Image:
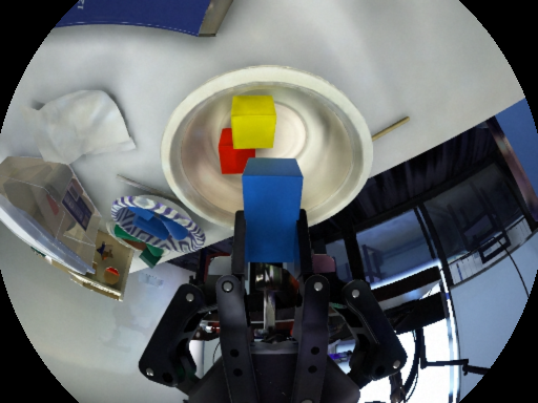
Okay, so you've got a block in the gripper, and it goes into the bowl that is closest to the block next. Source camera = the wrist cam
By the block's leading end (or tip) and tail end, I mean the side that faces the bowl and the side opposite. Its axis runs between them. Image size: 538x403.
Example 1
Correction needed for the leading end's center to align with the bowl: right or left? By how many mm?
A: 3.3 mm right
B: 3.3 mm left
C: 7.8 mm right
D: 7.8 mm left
B
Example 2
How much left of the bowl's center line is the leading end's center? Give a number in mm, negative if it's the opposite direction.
-3.3
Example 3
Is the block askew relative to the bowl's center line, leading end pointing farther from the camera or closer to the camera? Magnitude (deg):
Farther, 22.0 degrees
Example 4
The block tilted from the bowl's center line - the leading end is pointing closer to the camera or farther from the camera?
Farther
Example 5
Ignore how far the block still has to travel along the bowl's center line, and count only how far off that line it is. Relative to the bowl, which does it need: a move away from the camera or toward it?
toward
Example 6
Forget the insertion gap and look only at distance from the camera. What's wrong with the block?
Too far from the camera.
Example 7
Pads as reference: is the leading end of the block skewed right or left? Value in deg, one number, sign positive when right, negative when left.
1.7
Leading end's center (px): (271, 200)
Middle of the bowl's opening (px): (266, 180)
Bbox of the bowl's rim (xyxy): [170, 82, 362, 229]
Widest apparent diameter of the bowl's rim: 192 px
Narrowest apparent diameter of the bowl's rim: 147 px
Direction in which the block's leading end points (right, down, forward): [0.01, -0.50, 0.87]
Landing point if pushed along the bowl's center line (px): (271, 185)
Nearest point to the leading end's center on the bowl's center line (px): (266, 195)
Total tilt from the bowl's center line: 22.0 degrees
